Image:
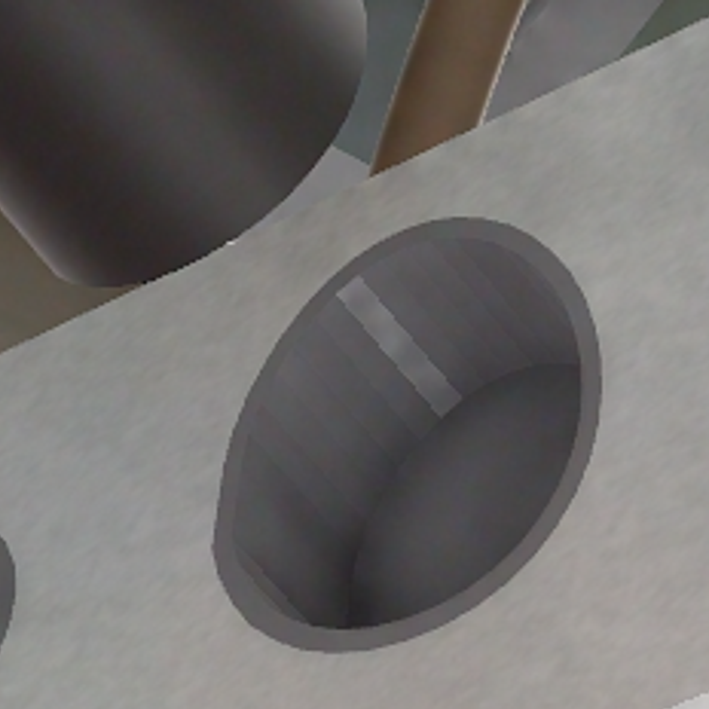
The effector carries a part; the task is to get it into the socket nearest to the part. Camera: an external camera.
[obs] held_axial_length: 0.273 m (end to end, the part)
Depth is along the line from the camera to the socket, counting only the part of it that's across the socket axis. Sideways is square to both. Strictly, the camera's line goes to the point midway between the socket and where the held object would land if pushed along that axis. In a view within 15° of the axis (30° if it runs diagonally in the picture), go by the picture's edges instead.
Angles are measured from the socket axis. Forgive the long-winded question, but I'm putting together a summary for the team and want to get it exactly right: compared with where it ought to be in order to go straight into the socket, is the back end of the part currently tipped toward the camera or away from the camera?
Away

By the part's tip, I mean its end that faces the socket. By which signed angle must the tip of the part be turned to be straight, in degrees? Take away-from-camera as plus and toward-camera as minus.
+7°

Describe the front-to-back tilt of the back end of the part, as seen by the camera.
Leaning away from the camera

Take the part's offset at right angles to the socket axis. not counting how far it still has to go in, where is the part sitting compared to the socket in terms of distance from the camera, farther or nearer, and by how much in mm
farther, 9.7 mm

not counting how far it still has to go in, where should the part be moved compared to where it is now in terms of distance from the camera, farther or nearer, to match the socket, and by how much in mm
nearer, 9.7 mm
